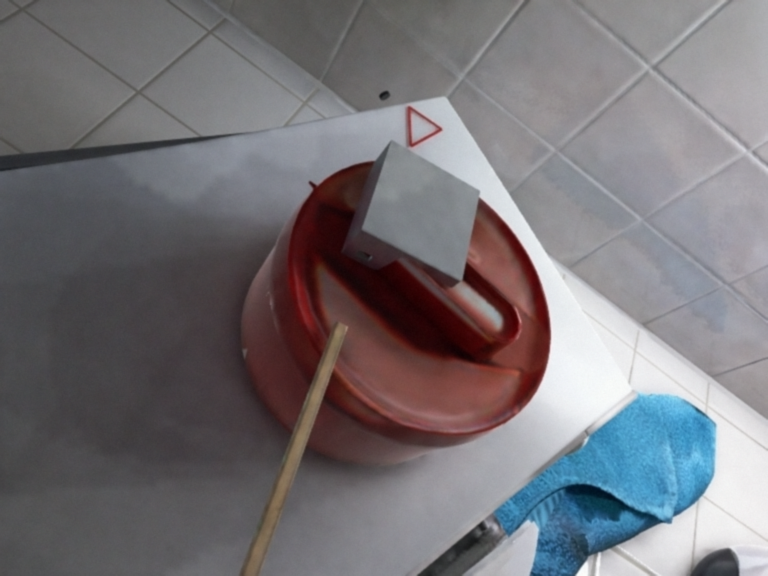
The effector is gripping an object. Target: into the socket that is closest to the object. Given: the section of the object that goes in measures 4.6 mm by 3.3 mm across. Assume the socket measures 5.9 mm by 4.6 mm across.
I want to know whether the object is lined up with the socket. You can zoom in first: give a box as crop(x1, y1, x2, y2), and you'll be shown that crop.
crop(240, 140, 480, 380)
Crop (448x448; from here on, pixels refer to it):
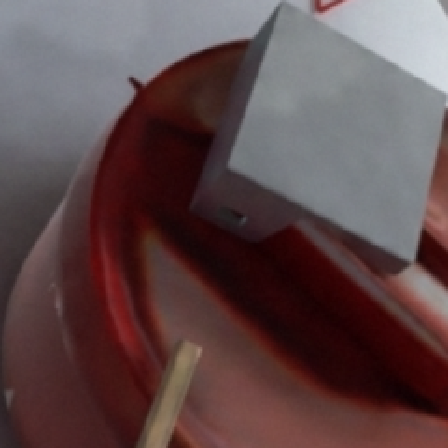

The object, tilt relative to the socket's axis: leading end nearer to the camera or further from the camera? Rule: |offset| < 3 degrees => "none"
Further

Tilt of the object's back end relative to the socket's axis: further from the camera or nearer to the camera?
Nearer

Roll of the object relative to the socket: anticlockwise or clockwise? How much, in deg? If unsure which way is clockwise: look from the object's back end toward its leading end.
Can't tell exactly from this view: somewhere between 28 degrees clockwise and 5 degrees anticlockwise. A closer look or another angle would help.

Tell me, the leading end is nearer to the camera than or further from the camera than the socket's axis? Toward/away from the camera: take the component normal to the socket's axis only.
Nearer

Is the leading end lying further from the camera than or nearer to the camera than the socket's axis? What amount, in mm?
Nearer, 1.8 mm

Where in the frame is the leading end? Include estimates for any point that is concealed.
x=188, y=346

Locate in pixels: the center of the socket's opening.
x=230, y=216

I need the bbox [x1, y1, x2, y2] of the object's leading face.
[174, 337, 202, 356]

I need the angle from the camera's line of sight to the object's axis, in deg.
56 degrees

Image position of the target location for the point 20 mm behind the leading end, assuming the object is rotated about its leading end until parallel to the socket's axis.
x=157, y=441
